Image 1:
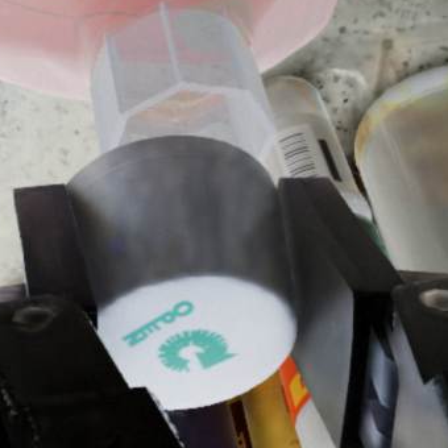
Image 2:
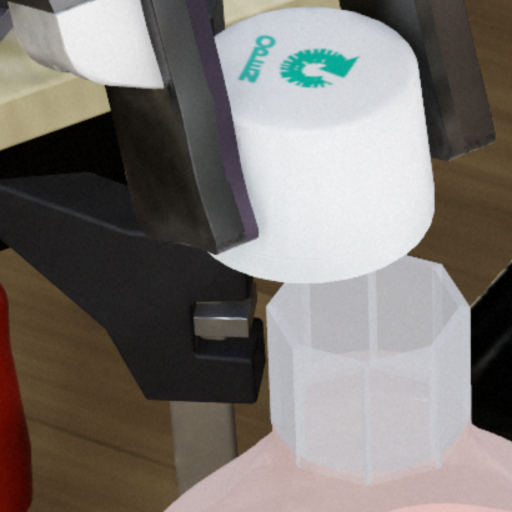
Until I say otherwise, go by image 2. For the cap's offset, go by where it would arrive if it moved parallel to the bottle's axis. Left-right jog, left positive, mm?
-7 mm

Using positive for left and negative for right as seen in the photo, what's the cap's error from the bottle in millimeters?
+7 mm

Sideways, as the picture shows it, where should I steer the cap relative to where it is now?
Further right

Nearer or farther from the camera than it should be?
nearer

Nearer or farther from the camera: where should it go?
farther
